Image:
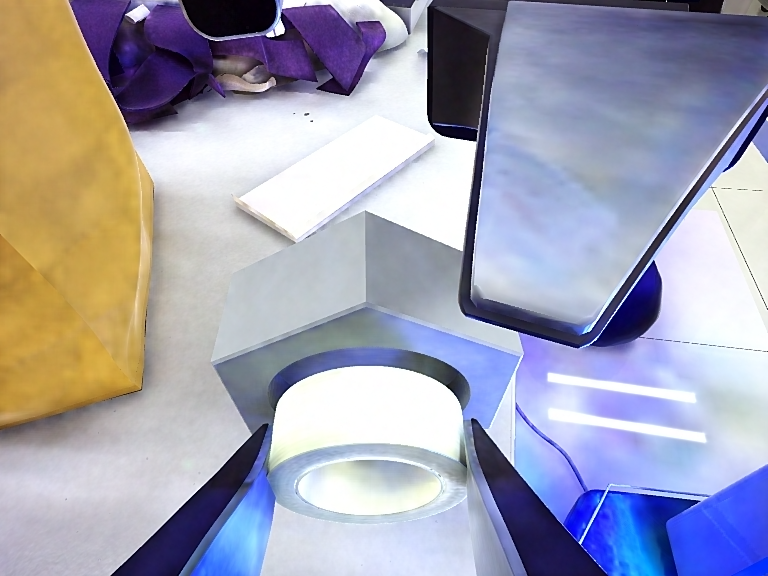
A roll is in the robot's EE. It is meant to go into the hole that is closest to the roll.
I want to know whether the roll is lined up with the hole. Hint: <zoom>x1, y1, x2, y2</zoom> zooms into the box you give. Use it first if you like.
<zoom>230, 200, 590, 560</zoom>
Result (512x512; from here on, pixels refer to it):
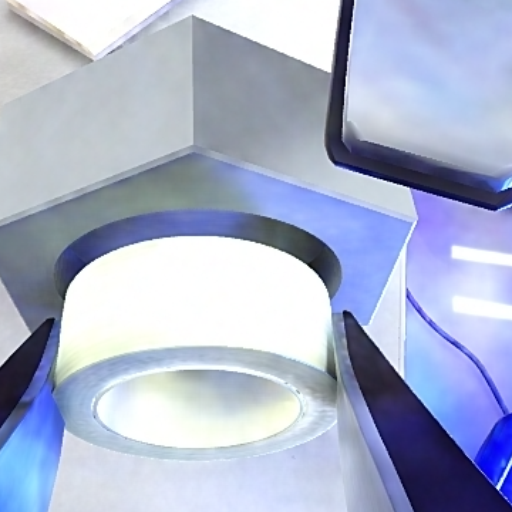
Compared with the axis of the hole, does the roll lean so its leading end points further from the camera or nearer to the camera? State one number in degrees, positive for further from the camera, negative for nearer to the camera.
5
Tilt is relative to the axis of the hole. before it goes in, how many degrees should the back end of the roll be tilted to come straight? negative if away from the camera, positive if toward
-5°
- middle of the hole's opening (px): (199, 286)
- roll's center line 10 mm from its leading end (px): (199, 365)
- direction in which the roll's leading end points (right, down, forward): [-0.03, -0.70, 0.71]
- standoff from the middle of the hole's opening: 4 mm
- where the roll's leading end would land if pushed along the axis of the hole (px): (198, 288)
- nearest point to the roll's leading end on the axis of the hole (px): (199, 308)
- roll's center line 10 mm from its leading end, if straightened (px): (199, 367)
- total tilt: 5°
